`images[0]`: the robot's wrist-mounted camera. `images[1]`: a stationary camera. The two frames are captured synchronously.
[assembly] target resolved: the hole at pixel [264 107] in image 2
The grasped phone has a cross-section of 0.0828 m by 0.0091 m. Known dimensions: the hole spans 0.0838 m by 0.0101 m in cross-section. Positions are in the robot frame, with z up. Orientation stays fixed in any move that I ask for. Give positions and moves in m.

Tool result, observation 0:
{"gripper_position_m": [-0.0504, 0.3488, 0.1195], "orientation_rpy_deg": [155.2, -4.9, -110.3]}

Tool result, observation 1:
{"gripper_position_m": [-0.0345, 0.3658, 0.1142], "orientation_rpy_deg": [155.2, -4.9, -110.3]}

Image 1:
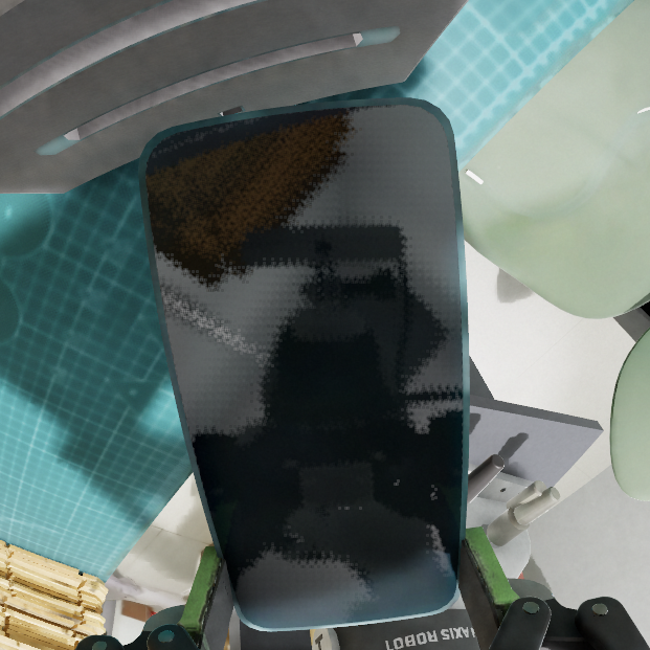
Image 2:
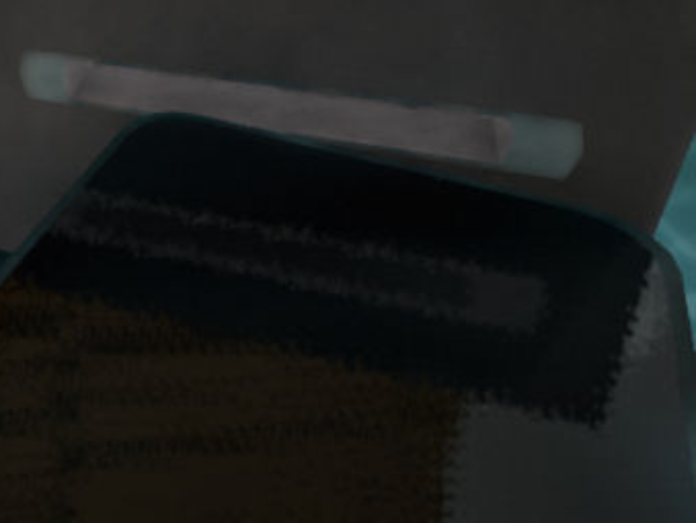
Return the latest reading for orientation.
[155.2, -4.9, -110.3]
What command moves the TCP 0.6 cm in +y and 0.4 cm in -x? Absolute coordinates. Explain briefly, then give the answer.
Now at [-0.0345, 0.3658, 0.1142]
Move by [-0.0040, 0.0060, 0.0000]
x: -0.0345 - 0.0040 = -0.0385
y: 0.3658 + 0.0060 = 0.3718
z: 0.1142 + 0.0000 = 0.1142
Final answer: [-0.0385, 0.3718, 0.1142]
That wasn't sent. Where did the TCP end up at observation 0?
[-0.0504, 0.3488, 0.1195]
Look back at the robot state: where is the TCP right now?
[-0.0345, 0.3658, 0.1142]
